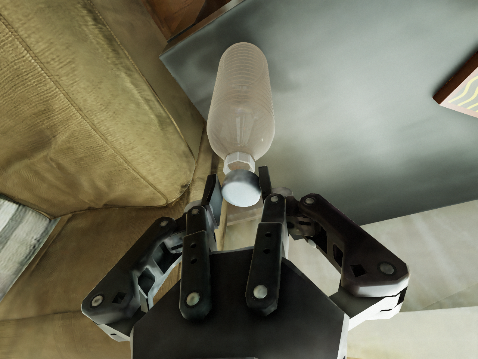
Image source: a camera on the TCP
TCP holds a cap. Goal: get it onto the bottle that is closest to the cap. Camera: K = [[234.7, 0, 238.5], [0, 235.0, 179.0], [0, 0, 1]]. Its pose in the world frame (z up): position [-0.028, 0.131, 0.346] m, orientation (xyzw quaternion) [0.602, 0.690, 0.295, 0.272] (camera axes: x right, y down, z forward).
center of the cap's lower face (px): [242, 182]
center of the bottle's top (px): [238, 171]
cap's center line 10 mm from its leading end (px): [240, 192]
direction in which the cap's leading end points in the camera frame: [0.19, -0.70, 0.69]
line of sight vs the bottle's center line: 45°
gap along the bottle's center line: 5 mm
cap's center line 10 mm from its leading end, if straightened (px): [242, 192]
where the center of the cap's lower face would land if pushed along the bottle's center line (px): [242, 178]

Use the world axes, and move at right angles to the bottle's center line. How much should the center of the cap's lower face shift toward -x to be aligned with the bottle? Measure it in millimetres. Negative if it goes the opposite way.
7

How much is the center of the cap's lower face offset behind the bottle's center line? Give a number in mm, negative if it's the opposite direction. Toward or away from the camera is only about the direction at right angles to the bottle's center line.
8

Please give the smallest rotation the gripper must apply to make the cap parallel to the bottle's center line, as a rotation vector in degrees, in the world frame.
[-10, 0, 0]

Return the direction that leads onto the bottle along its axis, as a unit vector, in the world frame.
[0.00, 0.00, -1.00]

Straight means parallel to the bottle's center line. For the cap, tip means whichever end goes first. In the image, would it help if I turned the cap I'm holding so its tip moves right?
No

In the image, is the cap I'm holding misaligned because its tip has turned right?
Yes

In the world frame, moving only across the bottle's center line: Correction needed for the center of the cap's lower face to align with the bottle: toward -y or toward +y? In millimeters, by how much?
-y, 4 mm

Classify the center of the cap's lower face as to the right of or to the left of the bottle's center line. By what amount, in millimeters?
right, 3 mm

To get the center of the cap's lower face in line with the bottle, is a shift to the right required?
no
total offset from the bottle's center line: 8 mm
